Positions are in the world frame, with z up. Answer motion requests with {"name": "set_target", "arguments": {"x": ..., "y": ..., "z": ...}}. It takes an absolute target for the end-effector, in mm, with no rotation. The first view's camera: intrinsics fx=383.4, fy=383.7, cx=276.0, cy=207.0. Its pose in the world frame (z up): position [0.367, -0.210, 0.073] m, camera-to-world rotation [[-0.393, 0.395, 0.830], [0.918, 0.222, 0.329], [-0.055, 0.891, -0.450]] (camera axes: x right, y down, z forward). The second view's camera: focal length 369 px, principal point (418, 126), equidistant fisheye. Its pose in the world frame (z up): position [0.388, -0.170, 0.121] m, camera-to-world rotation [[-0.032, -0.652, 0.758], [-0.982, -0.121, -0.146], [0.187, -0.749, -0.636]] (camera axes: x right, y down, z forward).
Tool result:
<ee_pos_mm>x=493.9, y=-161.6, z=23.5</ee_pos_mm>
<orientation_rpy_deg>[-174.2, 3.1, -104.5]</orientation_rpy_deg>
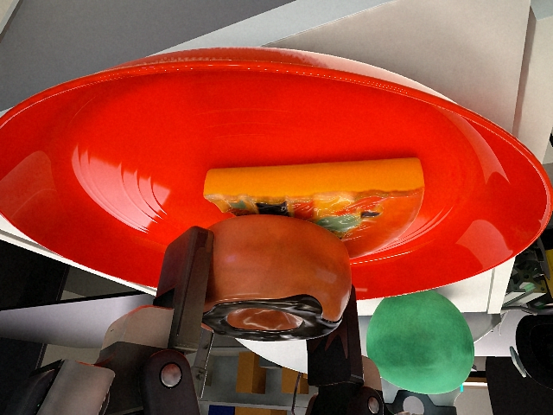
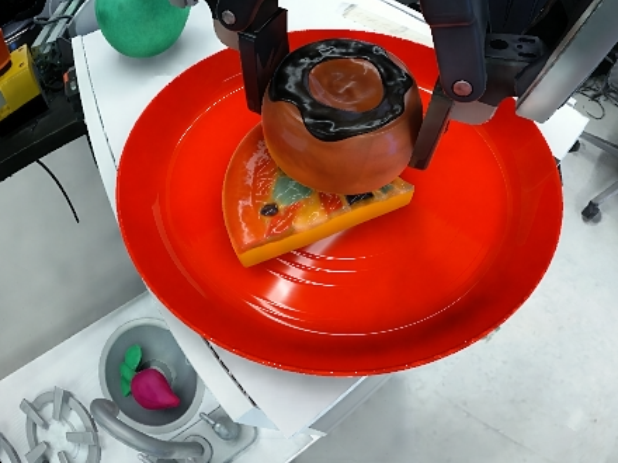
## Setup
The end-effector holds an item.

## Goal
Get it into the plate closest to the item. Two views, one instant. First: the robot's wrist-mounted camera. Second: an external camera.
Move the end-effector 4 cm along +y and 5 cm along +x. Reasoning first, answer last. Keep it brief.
Now at x=493.9, y=-161.6, z=23.5
Move by x=50.0, y=40.0, z=0.0
x: 493.9 + 50.0 = 543.9
y: -161.6 + 40.0 = -121.6
z: 23.5 + 0.0 = 23.5
Answer: {"name": "set_target", "arguments": {"x": 543.9, "y": -121.6, "z": 23.5}}
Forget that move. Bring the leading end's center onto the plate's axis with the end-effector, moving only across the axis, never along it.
{"name": "set_target", "arguments": {"x": 495.9, "y": -161.3, "z": 23.5}}
